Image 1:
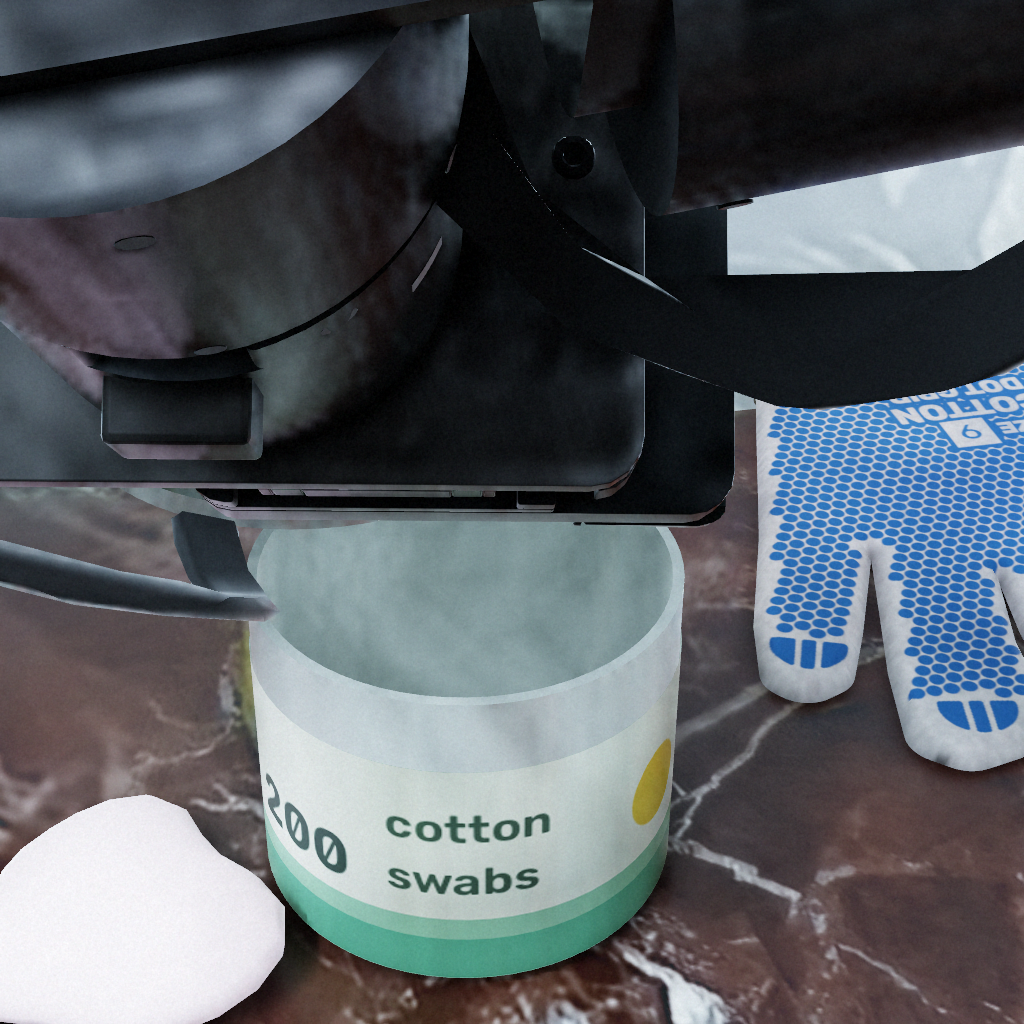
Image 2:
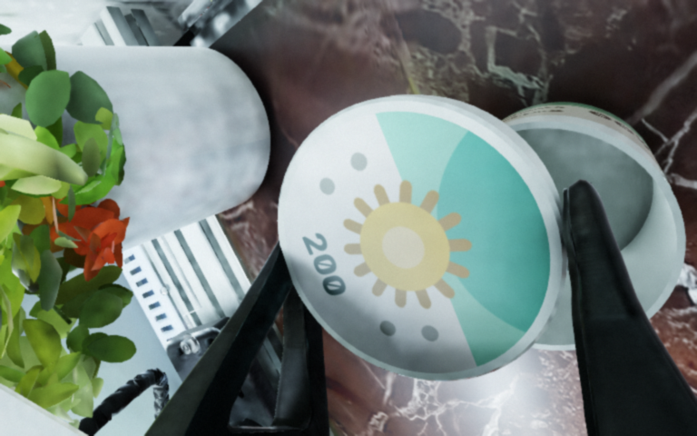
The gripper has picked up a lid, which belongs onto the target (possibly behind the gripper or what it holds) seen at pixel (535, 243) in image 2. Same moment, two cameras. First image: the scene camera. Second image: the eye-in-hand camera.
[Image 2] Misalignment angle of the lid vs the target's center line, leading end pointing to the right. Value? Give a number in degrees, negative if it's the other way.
-0.8

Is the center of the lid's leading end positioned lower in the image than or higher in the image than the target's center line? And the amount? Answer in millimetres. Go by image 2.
Higher, 6 mm

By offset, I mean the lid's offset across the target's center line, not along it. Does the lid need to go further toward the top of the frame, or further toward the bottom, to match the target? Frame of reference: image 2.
Further toward the bottom
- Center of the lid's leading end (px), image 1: (307, 400)
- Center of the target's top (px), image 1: (465, 565)
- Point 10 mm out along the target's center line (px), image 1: (464, 518)
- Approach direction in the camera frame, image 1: [0.00, 0.83, 0.55]
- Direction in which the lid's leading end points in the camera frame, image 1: [-0.02, 0.83, 0.56]
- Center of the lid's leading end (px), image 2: (417, 233)
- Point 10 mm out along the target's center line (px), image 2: (531, 255)
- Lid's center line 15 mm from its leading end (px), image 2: (399, 252)
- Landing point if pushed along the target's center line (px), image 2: (440, 210)
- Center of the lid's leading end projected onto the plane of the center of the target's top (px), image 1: (314, 515)
